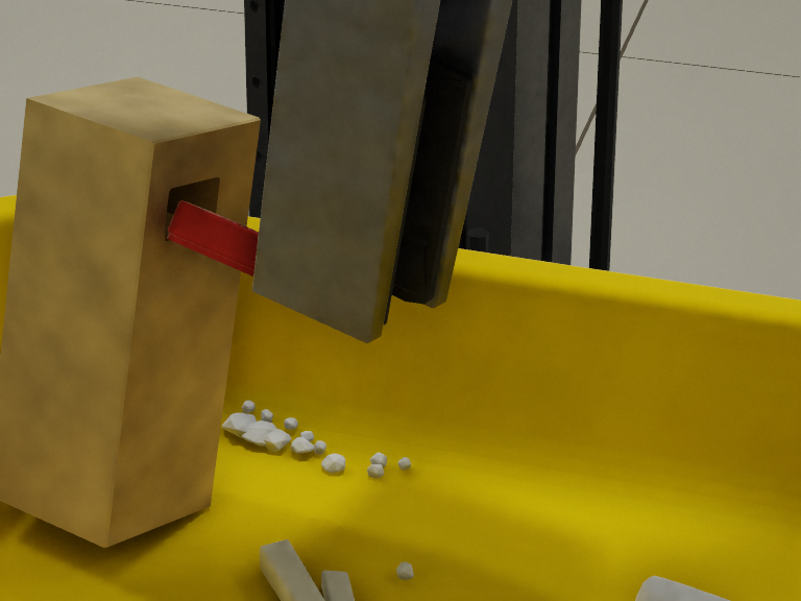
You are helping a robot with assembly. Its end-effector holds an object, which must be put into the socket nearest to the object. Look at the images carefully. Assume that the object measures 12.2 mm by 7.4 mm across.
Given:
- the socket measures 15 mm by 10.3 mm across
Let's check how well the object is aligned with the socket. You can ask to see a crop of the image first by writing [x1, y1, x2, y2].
[50, 110, 280, 340]
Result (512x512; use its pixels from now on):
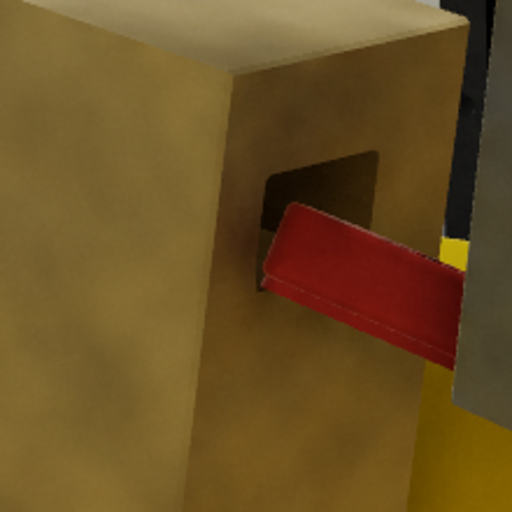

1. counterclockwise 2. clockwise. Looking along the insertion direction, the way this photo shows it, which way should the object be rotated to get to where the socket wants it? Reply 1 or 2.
1
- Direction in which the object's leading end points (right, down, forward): [-0.81, -0.35, 0.48]

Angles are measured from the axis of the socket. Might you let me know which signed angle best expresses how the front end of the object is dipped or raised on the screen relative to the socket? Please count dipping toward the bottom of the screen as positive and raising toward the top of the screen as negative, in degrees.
-3°

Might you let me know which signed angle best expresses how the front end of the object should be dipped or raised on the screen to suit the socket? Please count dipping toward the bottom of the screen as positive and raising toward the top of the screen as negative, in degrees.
+3°

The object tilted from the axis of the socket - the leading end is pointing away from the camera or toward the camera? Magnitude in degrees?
Toward, 2°

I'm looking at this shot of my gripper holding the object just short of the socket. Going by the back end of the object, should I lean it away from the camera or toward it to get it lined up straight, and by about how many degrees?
Toward the camera, 2°

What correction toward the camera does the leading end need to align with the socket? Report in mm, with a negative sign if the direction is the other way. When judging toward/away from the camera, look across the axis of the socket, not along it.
-6
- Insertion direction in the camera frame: [-0.81, -0.30, 0.51]
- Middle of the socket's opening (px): x=317, y=220

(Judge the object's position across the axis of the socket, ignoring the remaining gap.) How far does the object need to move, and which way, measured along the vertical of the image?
3 mm toward the top

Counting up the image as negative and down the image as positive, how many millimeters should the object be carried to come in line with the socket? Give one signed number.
-3 mm

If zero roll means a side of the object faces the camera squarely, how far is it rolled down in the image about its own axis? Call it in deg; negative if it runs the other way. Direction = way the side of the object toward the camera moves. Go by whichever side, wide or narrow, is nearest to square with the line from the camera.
2
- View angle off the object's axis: 56°
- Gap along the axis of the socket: 2 mm
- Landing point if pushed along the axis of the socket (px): x=266, y=238
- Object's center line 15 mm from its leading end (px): x=431, y=308
